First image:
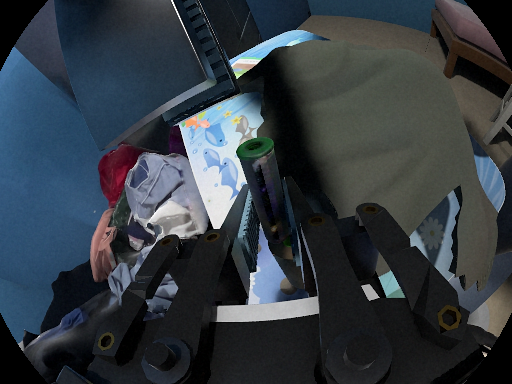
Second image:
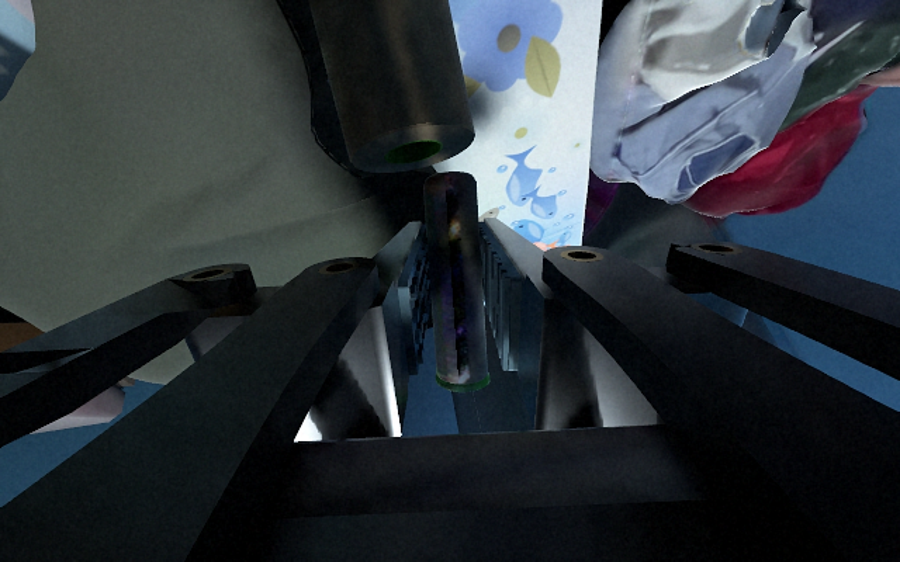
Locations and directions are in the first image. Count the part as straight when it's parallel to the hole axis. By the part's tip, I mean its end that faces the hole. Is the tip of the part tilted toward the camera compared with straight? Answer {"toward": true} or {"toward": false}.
{"toward": false}

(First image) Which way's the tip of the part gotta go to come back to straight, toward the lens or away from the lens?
Toward

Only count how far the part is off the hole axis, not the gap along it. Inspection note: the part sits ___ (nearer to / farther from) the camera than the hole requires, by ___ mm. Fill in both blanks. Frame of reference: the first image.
Nearer to, 2.7 mm

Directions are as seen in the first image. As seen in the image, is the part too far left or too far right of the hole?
Too far left

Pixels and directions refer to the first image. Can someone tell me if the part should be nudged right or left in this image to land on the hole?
It should be nudged right.

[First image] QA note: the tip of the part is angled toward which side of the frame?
Left
